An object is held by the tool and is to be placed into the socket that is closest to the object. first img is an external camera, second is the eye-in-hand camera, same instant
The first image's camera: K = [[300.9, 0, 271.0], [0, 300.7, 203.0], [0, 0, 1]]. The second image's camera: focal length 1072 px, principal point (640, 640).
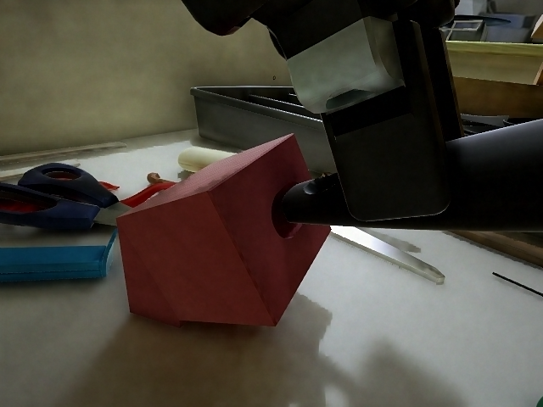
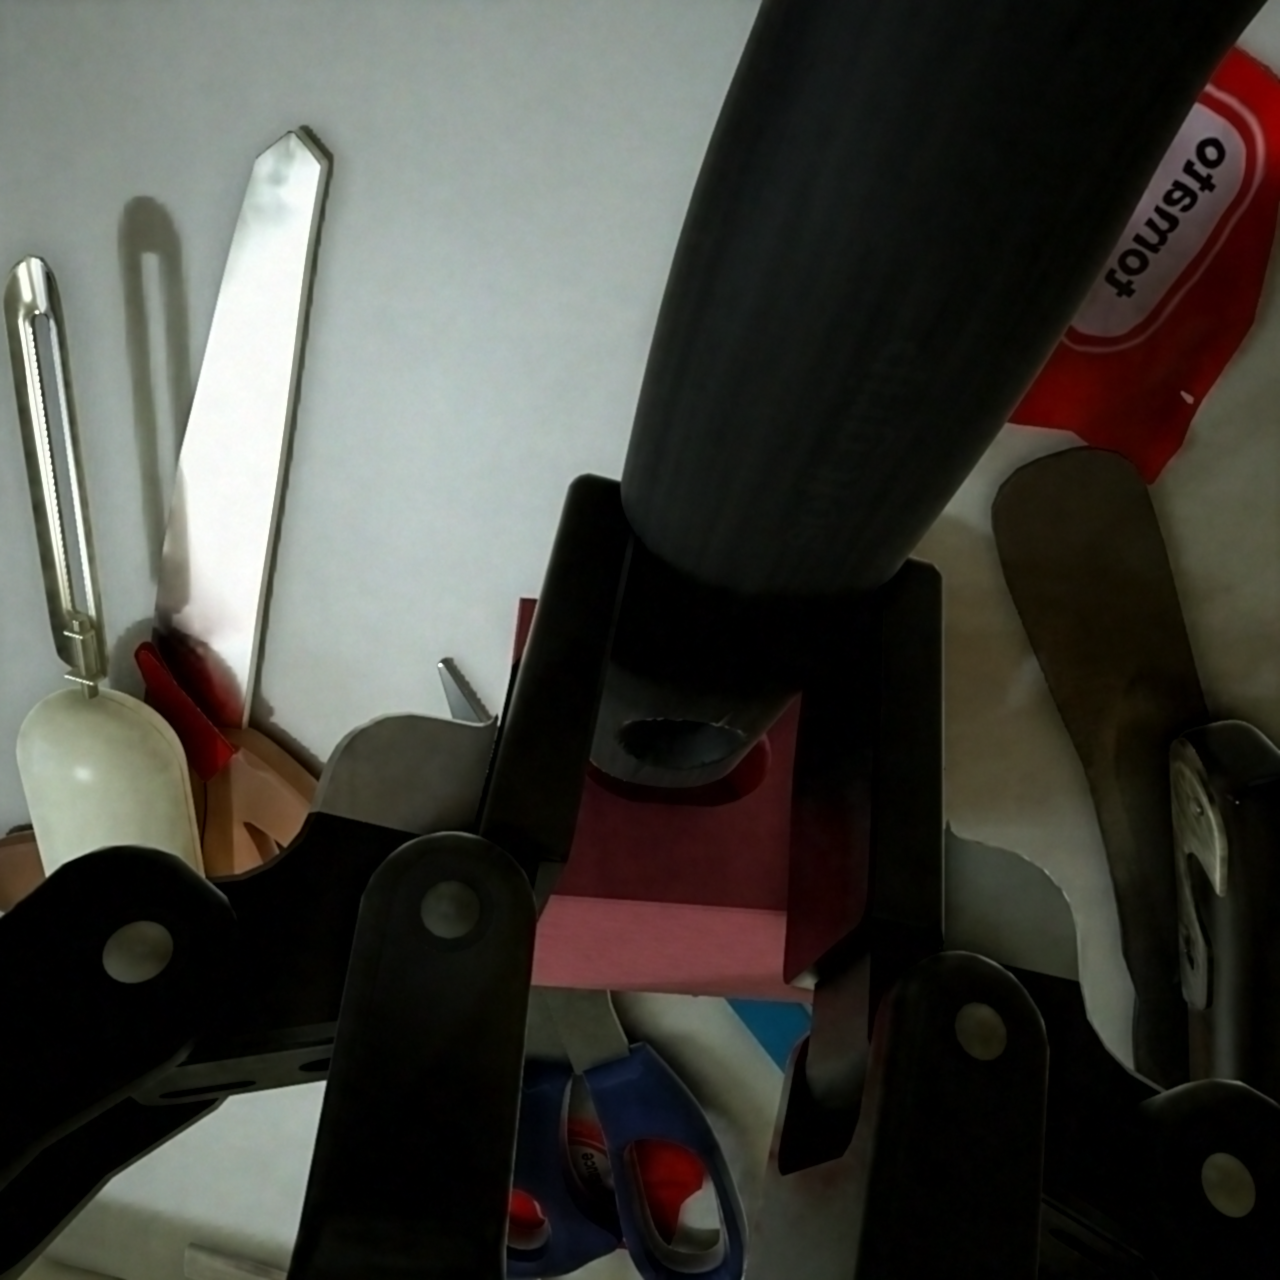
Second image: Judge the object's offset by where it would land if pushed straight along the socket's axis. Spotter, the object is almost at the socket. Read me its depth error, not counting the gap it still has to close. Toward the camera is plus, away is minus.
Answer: +1.6 mm
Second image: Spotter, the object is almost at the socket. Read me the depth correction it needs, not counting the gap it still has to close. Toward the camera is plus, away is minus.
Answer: -1.6 mm
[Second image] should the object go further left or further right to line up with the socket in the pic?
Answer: further right
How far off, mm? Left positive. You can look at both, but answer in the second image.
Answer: 2.1 mm
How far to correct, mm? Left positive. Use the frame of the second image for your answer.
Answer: -2.1 mm
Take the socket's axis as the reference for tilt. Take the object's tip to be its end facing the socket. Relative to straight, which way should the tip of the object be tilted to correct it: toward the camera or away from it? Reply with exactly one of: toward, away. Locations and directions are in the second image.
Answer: away
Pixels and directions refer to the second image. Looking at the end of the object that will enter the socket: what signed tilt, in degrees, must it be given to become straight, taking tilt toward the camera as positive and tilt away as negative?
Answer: -4°
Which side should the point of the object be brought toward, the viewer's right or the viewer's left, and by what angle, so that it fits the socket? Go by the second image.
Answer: The viewer's right, 6°
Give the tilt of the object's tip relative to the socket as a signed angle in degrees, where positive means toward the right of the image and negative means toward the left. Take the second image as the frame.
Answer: -6°
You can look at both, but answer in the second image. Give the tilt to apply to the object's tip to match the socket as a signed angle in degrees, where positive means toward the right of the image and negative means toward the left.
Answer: +6°
